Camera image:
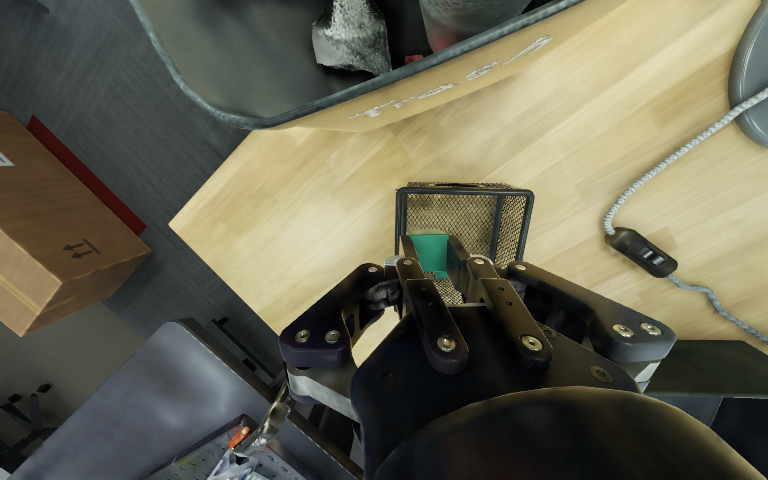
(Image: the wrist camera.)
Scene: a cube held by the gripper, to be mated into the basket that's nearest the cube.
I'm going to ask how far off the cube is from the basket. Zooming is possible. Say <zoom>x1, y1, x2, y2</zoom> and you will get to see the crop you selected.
<zoom>280, 110, 580, 410</zoom>
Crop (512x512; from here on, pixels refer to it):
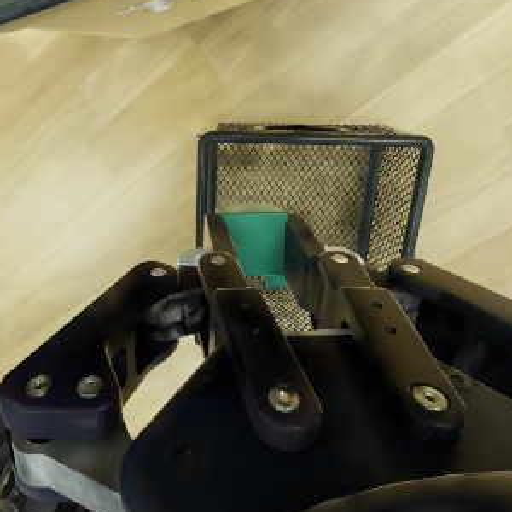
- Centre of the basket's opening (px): (300, 254)
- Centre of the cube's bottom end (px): (242, 232)
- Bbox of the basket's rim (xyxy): [202, 142, 424, 355]
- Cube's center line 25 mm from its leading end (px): (254, 245)
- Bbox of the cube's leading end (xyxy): [214, 203, 272, 260]
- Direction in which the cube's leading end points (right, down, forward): [-0.03, -0.18, 0.98]
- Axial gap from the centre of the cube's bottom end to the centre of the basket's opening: 10.6 mm
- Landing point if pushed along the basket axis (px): (242, 224)
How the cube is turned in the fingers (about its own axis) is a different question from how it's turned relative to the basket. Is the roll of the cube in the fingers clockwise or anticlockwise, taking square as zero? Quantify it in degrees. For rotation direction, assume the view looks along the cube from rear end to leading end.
Anticlockwise, 0.1°
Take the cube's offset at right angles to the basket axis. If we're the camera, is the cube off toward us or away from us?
toward us
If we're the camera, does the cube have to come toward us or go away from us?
away from us
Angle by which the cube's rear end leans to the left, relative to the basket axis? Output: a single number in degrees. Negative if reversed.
-10.9
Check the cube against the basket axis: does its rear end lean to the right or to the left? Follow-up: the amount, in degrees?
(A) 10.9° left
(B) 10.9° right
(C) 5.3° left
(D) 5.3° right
B
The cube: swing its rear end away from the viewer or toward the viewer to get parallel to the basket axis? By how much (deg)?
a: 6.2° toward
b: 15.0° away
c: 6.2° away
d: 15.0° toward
c
